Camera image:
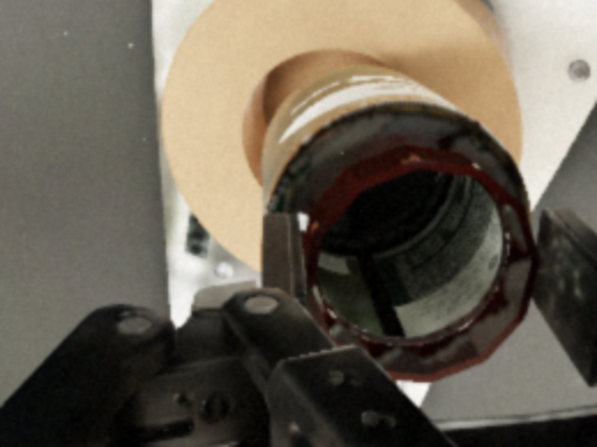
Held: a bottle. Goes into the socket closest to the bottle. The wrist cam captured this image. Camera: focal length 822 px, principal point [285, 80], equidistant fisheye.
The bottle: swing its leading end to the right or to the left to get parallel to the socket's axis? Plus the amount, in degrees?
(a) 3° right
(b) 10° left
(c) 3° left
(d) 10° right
d
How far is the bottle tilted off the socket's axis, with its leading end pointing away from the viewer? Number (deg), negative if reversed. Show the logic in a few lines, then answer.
Leading end at [357, 158]
50 mm back along its center line: [379, 196]
If it were straight, that would be at [332, 232]
The difference has a component of 45.0 px toward the viewer
At about 3.16 px/mm, that's 45.0 / 3.16 = 14.2 mm
Its back end leans asin(14.2 / 50) = 16° that way, so its leading end points away from the viewer
Final answer: 16
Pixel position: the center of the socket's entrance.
[335, 142]
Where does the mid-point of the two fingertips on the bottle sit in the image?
[416, 251]
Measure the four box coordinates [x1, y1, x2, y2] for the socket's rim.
[242, 48, 433, 227]
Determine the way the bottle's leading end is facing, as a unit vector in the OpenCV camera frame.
[-0.03, -0.12, 0.99]
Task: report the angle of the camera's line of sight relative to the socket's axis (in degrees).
25°
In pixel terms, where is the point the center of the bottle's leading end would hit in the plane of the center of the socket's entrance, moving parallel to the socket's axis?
[362, 144]
